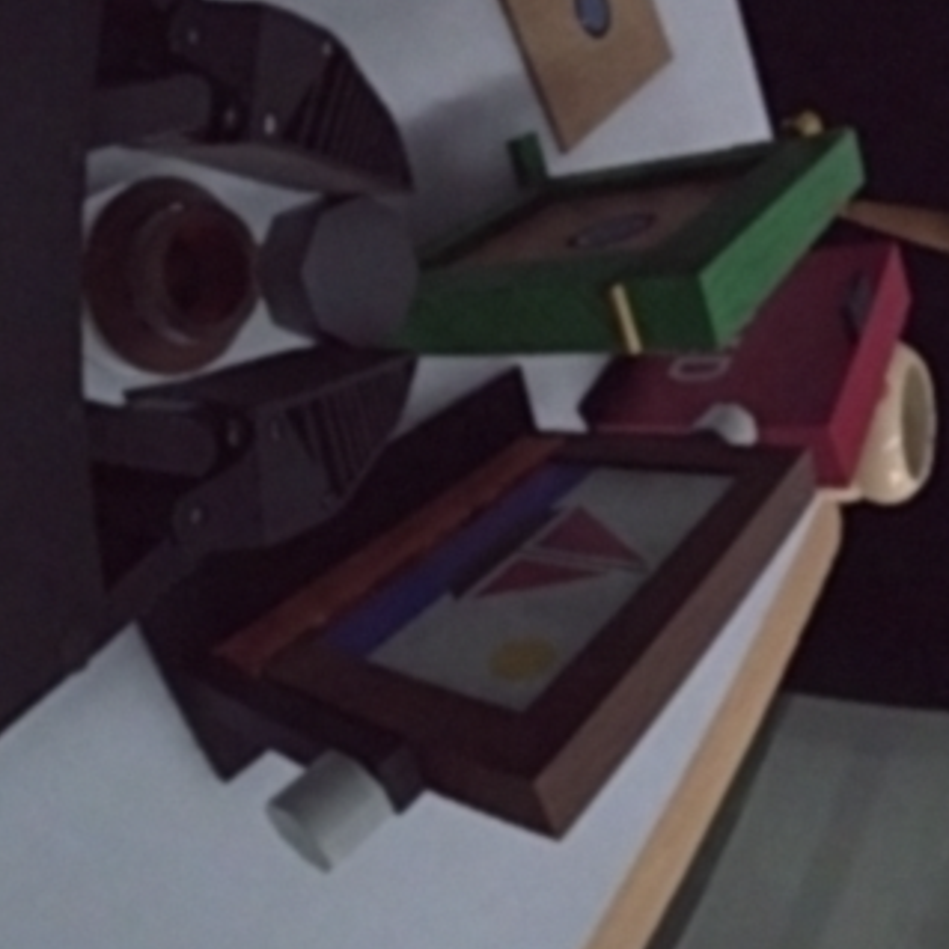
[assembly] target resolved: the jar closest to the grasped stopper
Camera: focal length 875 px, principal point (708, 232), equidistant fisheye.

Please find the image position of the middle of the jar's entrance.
(207, 270)

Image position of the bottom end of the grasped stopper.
(286, 270)

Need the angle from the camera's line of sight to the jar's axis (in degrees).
30°

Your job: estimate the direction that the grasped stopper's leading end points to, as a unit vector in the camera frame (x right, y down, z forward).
[-0.88, 0.03, 0.47]

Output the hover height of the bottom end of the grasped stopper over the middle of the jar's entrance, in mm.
22.5 mm

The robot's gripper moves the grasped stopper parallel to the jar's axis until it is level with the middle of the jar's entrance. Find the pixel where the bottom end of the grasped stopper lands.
(236, 276)

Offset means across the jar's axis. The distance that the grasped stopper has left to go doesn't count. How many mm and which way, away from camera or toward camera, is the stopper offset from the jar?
8.4 mm away from the camera.

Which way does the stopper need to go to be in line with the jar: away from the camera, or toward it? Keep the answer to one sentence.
It needs to go toward the camera.

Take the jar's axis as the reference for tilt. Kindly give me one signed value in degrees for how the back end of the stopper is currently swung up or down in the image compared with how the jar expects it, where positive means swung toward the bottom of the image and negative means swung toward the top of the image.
+4°
